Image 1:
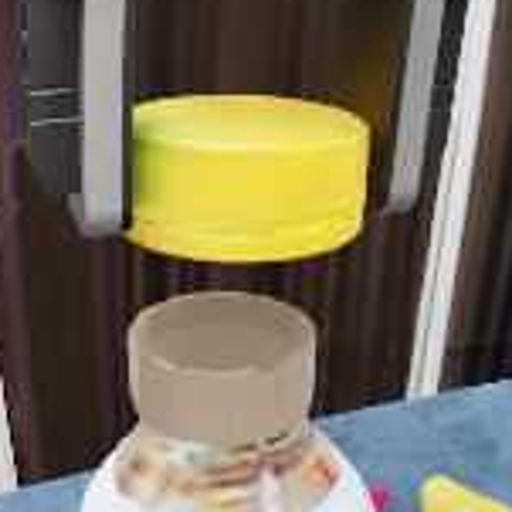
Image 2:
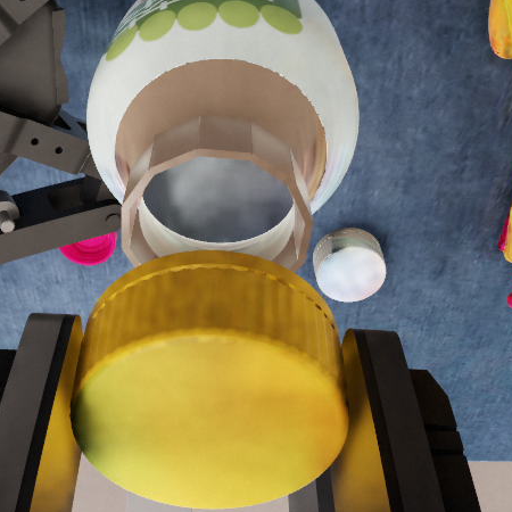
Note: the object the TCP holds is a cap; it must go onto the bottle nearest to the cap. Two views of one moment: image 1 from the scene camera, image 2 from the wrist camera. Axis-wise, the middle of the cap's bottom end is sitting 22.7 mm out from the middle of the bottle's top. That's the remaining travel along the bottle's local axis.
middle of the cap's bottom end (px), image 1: [238, 218]
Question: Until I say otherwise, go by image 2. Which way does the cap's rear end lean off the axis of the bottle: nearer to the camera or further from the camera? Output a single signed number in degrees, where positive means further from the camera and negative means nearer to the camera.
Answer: -0.1
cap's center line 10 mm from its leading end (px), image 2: [210, 401]
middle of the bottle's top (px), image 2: [216, 234]
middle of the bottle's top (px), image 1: [222, 329]
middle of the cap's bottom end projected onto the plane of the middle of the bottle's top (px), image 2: [213, 264]
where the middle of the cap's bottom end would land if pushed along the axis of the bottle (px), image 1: [234, 345]
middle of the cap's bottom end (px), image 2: [211, 352]
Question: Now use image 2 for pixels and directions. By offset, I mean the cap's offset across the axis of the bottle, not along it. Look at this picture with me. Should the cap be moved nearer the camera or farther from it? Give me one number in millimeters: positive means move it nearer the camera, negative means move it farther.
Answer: +6.4 mm
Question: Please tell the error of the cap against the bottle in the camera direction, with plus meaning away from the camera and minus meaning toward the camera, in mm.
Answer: +6.4 mm
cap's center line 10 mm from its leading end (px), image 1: [240, 157]
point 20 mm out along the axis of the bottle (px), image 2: [214, 309]
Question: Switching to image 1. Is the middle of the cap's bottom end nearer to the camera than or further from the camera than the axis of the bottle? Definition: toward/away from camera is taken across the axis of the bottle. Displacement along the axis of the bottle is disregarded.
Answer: nearer
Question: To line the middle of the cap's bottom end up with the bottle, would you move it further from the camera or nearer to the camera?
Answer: further
